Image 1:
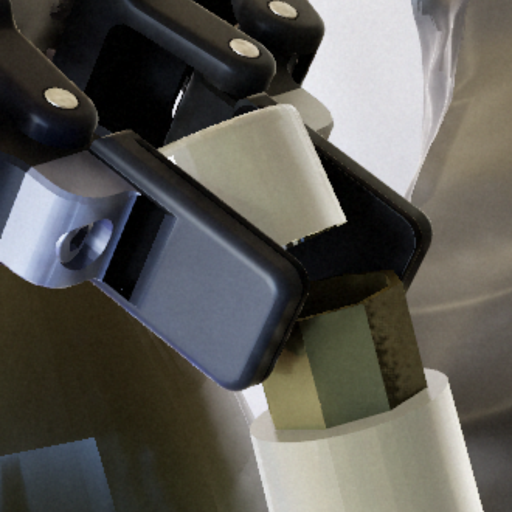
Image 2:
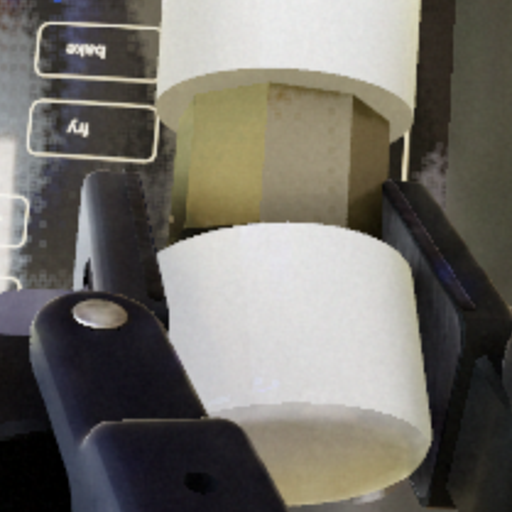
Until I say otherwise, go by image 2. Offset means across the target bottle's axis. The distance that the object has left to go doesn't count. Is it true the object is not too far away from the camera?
Yes
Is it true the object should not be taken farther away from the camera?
No
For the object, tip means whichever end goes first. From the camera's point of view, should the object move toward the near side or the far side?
Toward the far side.
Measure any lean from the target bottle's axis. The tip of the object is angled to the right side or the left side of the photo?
It is angled to the left side.
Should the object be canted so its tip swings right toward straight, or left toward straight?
Right
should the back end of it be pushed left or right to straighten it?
left
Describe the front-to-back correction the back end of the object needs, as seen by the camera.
Leaning away from the camera
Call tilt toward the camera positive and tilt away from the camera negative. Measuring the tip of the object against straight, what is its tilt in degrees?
-13.4°
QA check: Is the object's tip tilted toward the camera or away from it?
The tip is tilted 13.4° away from the camera.
